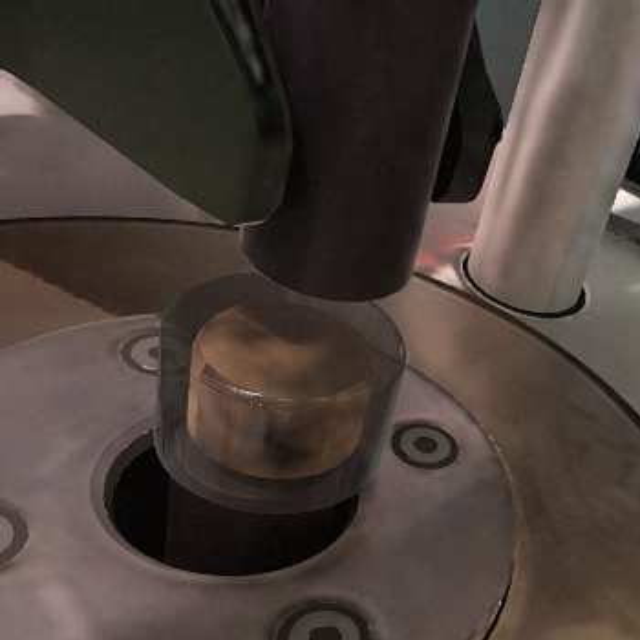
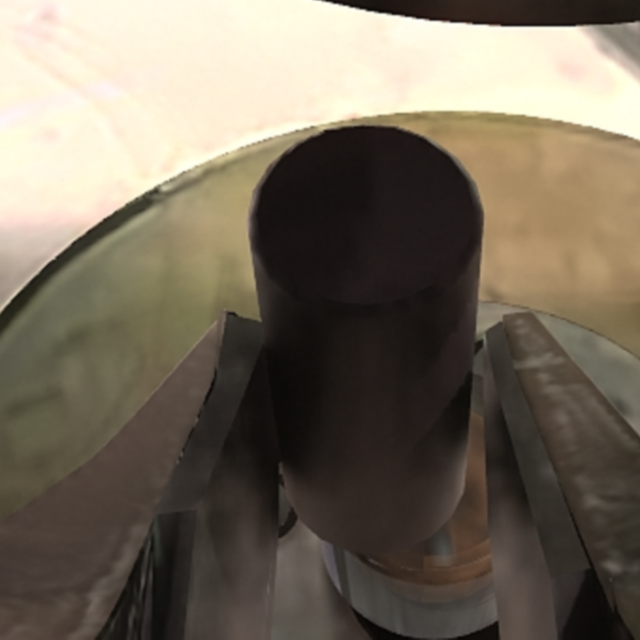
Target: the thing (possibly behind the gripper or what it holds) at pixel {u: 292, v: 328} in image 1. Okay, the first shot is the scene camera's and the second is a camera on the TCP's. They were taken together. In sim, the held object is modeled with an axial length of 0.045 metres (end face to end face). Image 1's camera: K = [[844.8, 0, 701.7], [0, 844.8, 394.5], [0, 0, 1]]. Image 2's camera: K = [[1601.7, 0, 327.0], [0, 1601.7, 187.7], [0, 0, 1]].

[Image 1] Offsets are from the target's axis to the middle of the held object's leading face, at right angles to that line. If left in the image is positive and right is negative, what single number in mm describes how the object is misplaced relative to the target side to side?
-2.5 mm
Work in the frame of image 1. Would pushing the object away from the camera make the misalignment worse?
Yes
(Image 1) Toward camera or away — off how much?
6.4 mm away from the camera.
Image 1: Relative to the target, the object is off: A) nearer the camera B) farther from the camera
B
